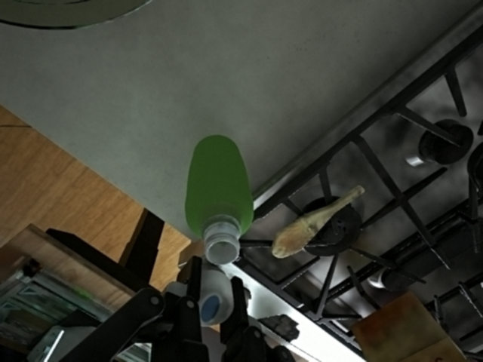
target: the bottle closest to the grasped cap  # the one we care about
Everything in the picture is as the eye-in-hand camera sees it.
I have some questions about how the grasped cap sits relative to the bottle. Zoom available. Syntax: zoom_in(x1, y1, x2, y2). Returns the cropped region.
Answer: zoom_in(160, 220, 280, 340)
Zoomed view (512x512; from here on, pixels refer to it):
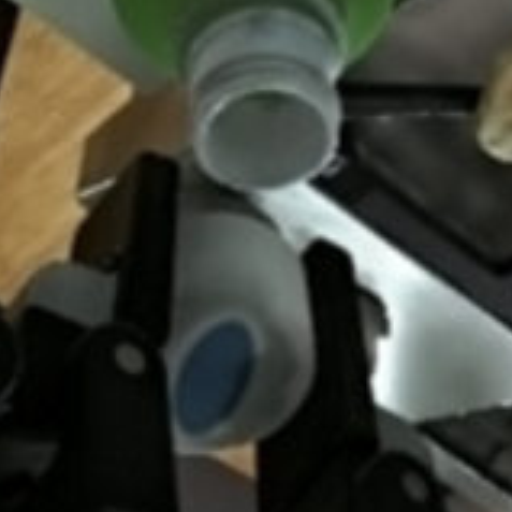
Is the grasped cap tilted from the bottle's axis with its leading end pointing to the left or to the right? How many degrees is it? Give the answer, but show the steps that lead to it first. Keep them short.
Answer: Leading end at [209, 292]
10 mm back along its center line: [211, 341]
If it were straight, that would be at [209, 348]
The difference has a component of 3.0 px to the right
At about 6.84 px/mm, that's 3.0 / 6.84 = 0.4 mm
Its rear end leans asin(0.4 / 10) = 2° that way, so its leading end points to the left
Answer: Left, 2°
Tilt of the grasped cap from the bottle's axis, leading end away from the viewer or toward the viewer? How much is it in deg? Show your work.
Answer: If it were straight, the grasped cap would be seen about 50° from end-on
It's seen about 42° from end-on
Its rear end leans 50 - 42 = 8° toward the viewer, so its leading end points away from the viewer
Answer: Away, 8°
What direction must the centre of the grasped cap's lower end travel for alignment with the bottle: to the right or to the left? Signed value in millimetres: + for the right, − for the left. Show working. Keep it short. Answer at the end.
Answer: Leading end at [209, 292], bottle at [266, 139]
Gap along the axis ≈ 26.4 mm
Pushed straight on, it lands at [211, 169]
Its miss has a component of 54.8 px to the left
Scale that way ≈ 5.67 px/mm
Offset = 54.8 / 5.67 = 9.7 mm
Answer: +9.7
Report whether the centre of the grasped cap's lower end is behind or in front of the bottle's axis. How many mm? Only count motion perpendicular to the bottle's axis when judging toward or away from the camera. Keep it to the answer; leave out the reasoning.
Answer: Behind, 6.3 mm
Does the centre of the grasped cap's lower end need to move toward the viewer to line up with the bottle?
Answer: Yes
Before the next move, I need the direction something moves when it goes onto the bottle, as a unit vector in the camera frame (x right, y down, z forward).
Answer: [-0.10, -0.45, 0.89]
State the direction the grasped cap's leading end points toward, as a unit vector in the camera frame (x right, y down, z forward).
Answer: [-0.15, -0.32, 0.94]
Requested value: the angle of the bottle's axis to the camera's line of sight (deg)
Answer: 43°
